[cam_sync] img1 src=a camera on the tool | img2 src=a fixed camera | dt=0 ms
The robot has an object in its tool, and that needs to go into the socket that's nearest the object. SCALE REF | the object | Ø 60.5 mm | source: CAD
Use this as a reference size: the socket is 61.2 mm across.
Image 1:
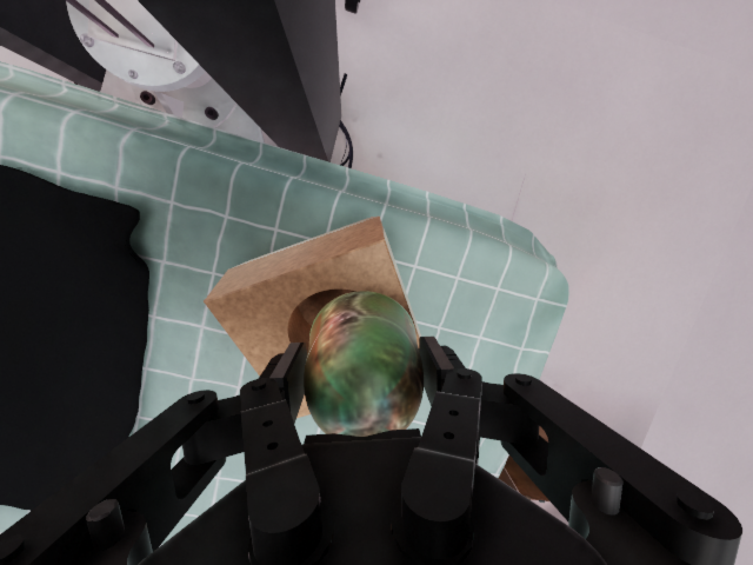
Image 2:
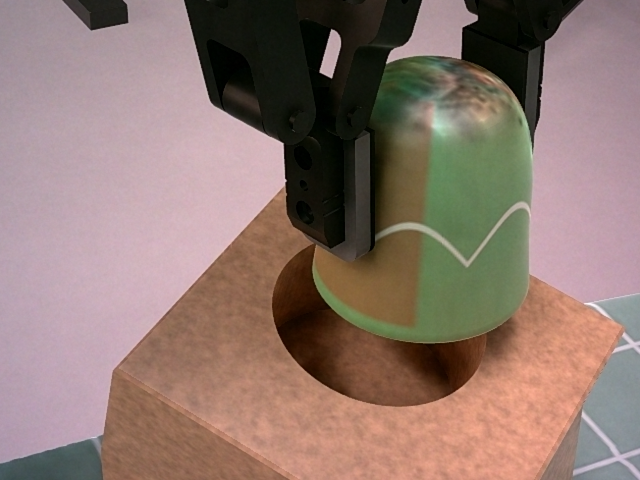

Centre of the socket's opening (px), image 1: (340, 333)
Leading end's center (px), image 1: (363, 341)
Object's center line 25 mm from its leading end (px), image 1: (363, 363)
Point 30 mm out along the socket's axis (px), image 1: (337, 370)
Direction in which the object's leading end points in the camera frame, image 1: [-0.05, -0.25, 0.97]
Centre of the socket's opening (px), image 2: (380, 316)
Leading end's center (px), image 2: (420, 273)
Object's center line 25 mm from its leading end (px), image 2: (426, 201)
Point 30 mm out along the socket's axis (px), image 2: (405, 245)
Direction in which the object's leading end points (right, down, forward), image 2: [-0.02, 0.80, 0.60]
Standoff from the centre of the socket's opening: 9 mm
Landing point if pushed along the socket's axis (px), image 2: (412, 294)
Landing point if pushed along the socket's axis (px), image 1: (362, 331)

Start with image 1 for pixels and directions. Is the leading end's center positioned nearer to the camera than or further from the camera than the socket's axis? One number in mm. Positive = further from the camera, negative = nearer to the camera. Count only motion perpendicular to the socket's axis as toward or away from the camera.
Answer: -2

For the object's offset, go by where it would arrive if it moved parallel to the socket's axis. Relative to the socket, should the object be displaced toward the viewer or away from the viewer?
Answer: Away from the viewer

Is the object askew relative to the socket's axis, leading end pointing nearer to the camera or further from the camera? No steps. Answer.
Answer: Further

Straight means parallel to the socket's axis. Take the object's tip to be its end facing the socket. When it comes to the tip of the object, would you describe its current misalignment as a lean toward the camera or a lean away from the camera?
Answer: Away

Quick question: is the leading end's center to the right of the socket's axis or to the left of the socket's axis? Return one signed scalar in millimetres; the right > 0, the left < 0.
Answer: 14

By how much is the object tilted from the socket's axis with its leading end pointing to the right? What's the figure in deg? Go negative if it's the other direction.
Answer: 1.3

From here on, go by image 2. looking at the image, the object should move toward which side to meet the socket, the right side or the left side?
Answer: the left side

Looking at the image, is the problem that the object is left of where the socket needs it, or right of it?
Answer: It's right of it.
